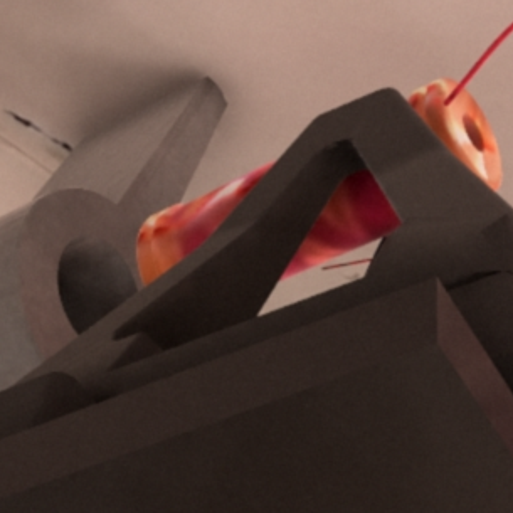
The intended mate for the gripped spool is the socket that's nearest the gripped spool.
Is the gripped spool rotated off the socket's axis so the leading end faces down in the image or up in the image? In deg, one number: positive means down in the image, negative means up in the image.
1
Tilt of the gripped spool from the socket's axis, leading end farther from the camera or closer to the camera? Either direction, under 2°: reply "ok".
ok
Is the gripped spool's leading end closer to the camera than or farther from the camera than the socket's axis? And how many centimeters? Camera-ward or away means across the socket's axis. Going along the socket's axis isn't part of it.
0.38 cm farther
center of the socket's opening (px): [100, 294]
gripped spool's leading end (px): [169, 269]
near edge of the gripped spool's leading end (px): [138, 283]
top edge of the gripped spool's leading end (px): [148, 217]
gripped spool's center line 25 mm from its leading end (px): [289, 215]
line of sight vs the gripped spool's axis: 56°
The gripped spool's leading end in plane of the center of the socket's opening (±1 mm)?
no
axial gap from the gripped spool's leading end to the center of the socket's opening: 1.21 cm
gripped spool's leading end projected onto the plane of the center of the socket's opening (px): [115, 293]
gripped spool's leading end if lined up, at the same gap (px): [155, 270]
